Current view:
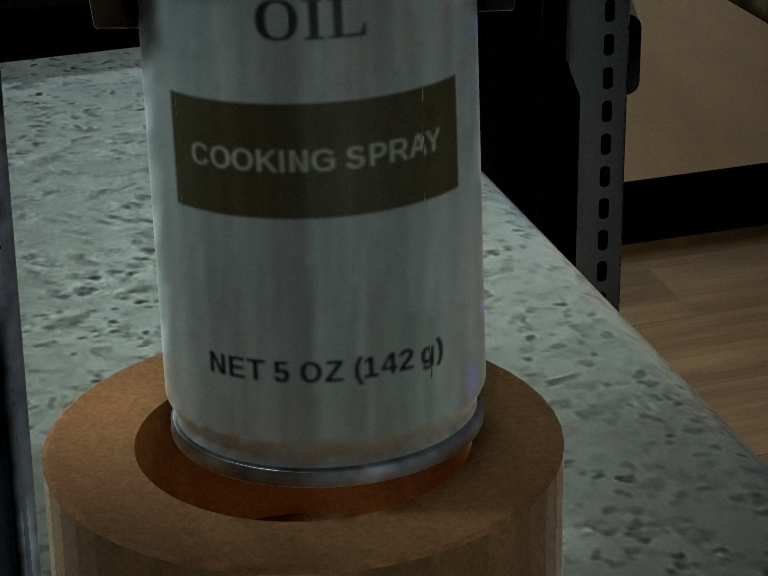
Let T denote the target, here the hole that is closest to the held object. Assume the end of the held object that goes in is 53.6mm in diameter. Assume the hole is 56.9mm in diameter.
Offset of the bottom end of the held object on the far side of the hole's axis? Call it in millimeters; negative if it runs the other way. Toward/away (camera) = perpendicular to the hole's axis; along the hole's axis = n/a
1
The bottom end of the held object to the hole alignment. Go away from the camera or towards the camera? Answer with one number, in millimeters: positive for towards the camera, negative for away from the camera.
1
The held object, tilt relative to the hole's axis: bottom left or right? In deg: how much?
1° right
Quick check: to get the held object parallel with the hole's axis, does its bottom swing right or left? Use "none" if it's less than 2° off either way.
none
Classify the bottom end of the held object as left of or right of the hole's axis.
right
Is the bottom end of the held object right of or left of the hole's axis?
right
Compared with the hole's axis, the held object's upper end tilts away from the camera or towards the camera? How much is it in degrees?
3° away
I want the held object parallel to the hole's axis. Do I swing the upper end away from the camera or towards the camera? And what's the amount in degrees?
3° towards
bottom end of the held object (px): (327, 422)
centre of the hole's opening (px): (303, 437)
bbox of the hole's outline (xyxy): [134, 363, 472, 521]
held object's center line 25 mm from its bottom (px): (320, 283)
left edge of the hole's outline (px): (134, 443)
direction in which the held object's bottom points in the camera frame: [0.04, 0.93, 0.36]
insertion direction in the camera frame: [0.02, 0.91, 0.41]
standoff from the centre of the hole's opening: 2 mm
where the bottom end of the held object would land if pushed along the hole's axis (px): (328, 434)
